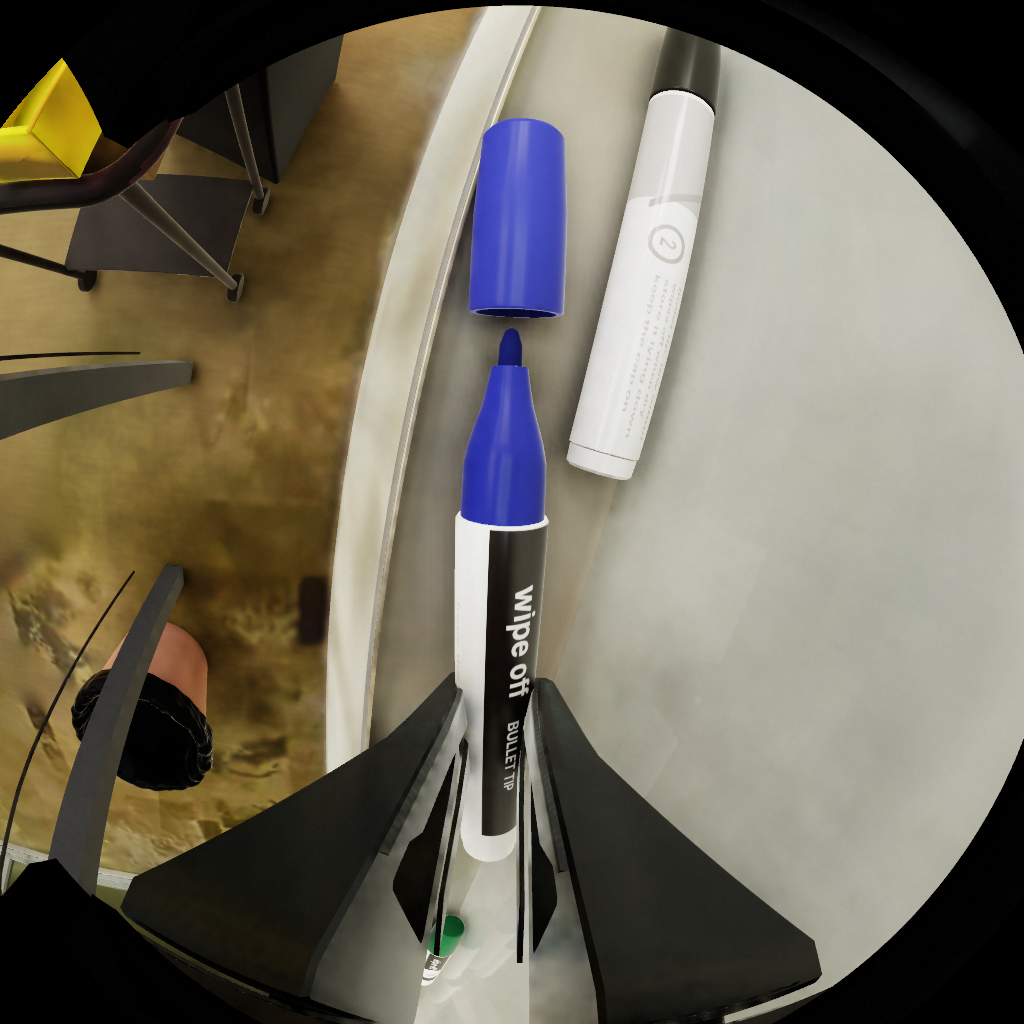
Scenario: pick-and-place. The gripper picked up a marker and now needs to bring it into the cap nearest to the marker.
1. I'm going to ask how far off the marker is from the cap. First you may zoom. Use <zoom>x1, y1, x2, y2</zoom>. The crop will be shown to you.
<zoom>370, 250, 610, 490</zoom>
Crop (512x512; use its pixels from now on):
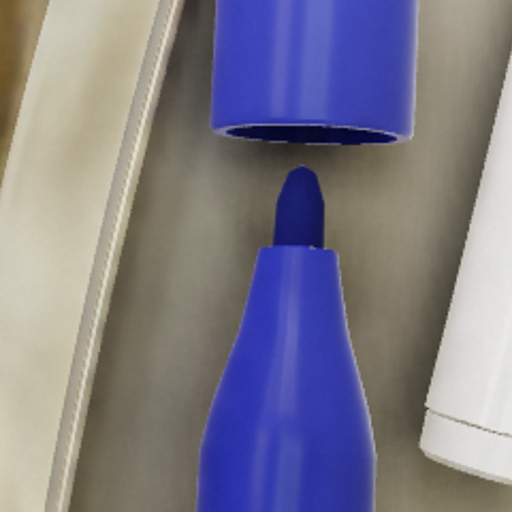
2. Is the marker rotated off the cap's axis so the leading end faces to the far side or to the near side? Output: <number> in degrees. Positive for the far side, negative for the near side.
+7
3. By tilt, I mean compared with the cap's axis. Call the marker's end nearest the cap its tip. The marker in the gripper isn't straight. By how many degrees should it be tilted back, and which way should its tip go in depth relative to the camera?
7°, tip toward the camera
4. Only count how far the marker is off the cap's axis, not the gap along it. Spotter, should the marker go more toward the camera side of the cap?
No
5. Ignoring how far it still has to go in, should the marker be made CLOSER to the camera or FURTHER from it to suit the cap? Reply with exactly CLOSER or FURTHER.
FURTHER
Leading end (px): [302, 163]
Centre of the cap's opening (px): [311, 134]
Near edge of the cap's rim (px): [312, 125]
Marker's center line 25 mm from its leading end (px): [287, 456]
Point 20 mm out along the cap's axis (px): [302, 352]
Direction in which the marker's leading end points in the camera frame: [0.05, -0.97, -0.23]
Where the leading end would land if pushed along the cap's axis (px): [304, 128]
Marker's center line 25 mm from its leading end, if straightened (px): [290, 450]
